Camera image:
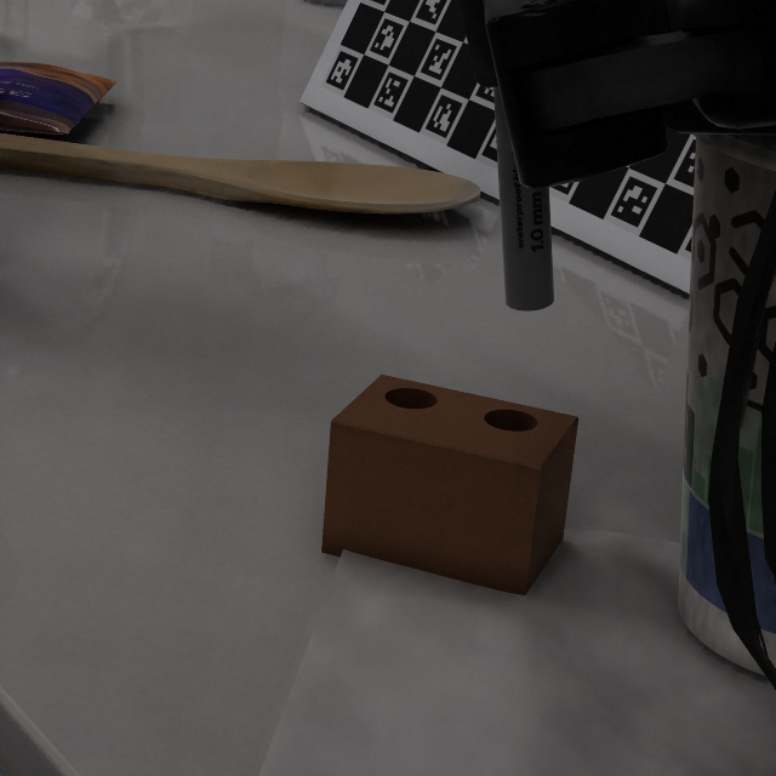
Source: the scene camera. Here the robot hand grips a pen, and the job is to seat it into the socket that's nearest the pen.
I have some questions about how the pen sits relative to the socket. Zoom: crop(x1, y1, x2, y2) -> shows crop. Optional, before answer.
crop(330, 150, 730, 550)
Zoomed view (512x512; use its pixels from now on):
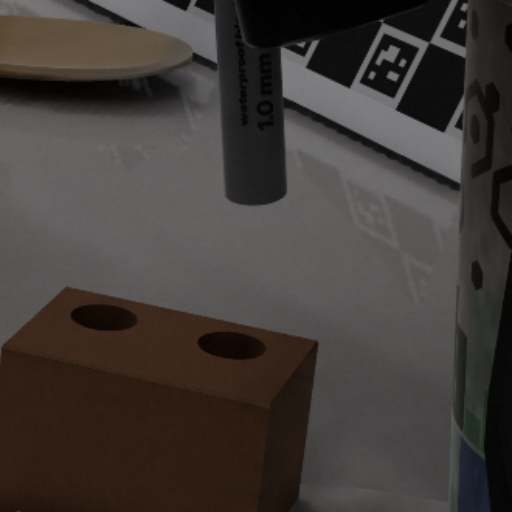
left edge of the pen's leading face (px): (224, 192)
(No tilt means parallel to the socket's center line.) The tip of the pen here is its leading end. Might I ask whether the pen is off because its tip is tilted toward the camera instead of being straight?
No
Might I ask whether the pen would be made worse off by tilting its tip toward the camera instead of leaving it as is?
No
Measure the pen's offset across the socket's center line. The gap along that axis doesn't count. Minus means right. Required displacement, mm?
1.1 mm
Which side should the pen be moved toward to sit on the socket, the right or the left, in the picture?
left
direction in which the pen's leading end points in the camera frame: [0.08, 0.88, 0.48]
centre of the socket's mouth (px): (231, 345)
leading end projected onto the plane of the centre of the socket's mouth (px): (236, 355)
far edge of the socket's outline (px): (233, 332)
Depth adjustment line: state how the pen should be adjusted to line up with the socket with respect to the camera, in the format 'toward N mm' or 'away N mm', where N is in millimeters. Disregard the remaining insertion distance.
away 4.1 mm
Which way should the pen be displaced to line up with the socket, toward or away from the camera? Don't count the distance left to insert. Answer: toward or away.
away
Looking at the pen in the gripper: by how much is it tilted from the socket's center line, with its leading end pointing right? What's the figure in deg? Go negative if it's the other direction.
9
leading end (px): (255, 191)
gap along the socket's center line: 31.3 mm
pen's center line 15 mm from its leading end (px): (251, 113)
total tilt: 11 deg
